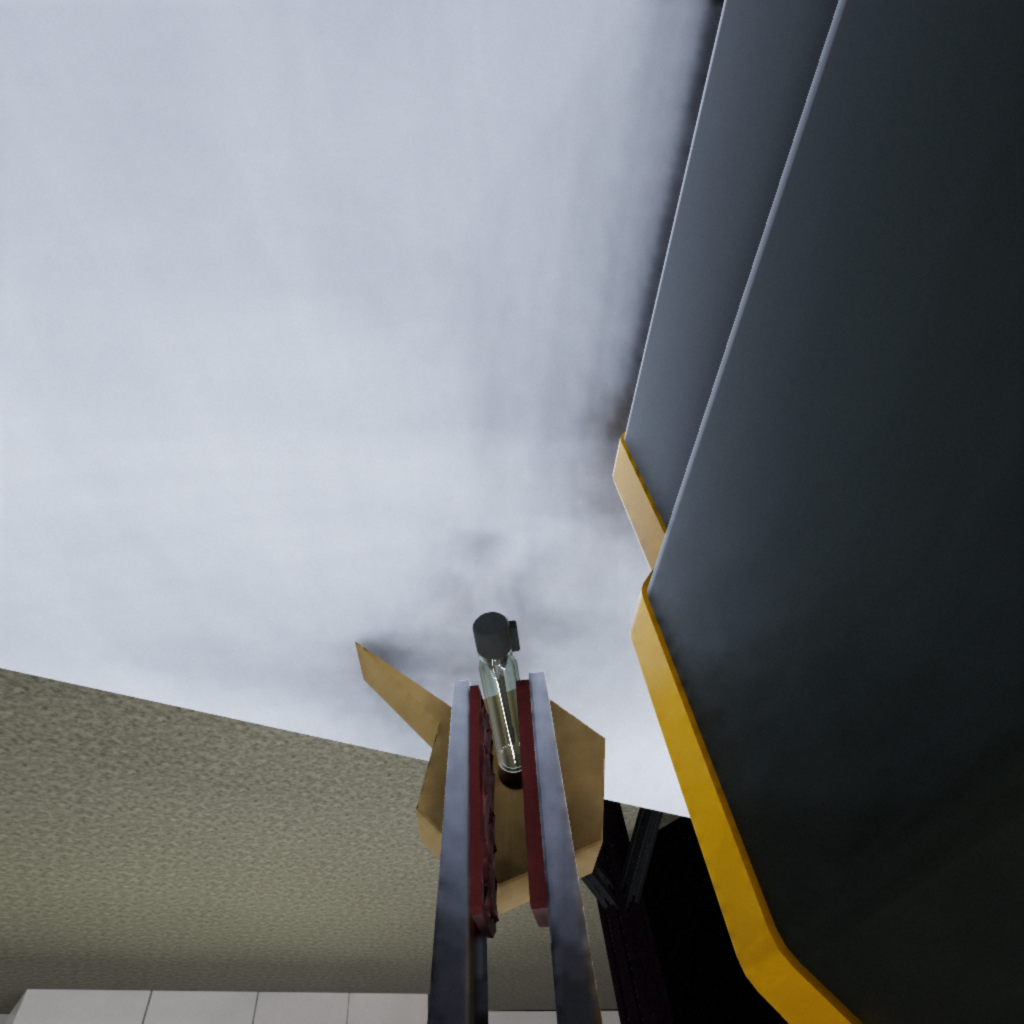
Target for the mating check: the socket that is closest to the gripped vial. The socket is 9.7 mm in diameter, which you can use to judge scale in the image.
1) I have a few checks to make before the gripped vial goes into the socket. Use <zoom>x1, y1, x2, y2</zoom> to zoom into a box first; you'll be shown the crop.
<zoom>460, 650, 600, 790</zoom>
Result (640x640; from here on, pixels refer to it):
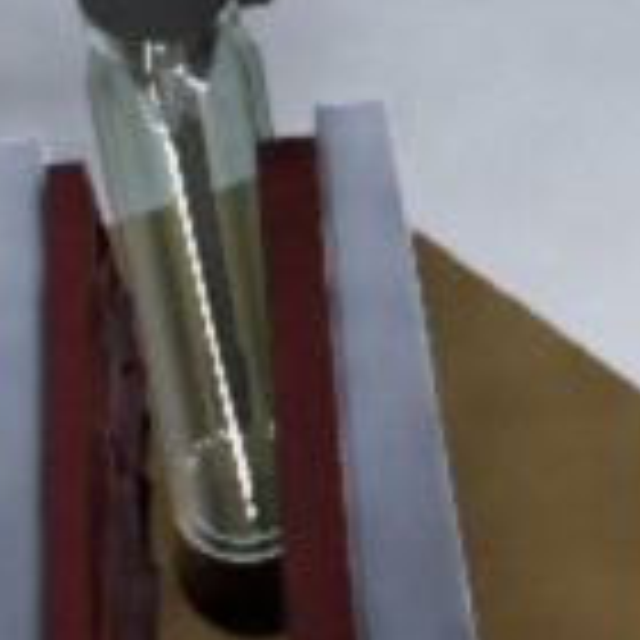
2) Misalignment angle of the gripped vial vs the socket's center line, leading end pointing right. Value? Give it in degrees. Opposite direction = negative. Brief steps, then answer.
Leading end at (248, 494)
30 mm back along its center line: (184, 132)
If it were straight, that would be at (270, 196)
The difference has a component of 92.4 px left
At about 20.2 px/mm, that's 92.4 / 20.2 = 4.6 mm
Its rear end leans asin(4.6 / 30) = 9° that way, so its leading end points right
Answer: 9
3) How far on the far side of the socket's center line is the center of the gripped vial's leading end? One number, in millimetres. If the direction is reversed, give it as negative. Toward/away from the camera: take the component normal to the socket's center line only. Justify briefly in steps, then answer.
Leading end at (248, 494), socket at (255, 553)
Gap along the axis ≈ 7.9 mm
Pushed straight in, it lands at (244, 561)
Its miss has a component of 8.8 px towards the camera
Scale that way ≈ 17.01 px/mm
Offset = 8.8 / 17.01 = 0.5 mm
Answer: -0.5
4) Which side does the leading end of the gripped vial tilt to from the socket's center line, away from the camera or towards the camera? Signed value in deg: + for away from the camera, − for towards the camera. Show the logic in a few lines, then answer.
If it were straight, the gripped vial would be seen about 27° from end-on
It's seen about 34° from end-on
Its rear end leans 34 - 27 = 7° away from the camera, so its leading end points towards the camera
Answer: -7
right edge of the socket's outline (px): (338, 561)
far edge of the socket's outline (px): (261, 472)
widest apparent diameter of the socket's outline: 168 px
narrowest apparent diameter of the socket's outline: 164 px
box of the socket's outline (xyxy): [172, 472, 338, 637]
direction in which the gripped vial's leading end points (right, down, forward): [0.11, 0.84, 0.53]
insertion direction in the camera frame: [-0.03, 0.77, 0.64]
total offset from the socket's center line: 0.8 mm
